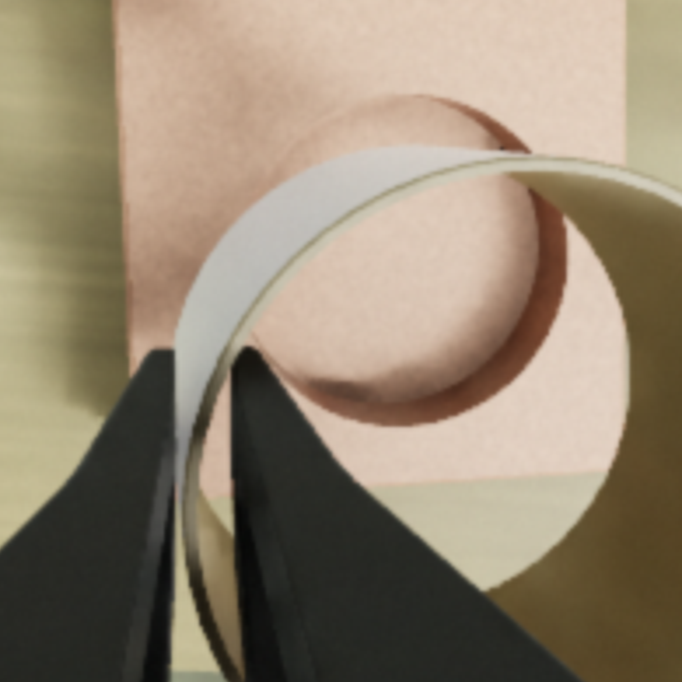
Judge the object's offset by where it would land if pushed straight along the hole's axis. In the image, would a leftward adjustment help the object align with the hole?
No

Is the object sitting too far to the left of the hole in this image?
Yes

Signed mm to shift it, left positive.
-18 mm

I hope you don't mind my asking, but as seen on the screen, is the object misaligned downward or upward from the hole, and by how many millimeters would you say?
Downward, 8 mm

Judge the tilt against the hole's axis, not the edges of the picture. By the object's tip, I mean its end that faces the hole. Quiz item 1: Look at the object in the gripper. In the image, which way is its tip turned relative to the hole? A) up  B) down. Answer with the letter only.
B
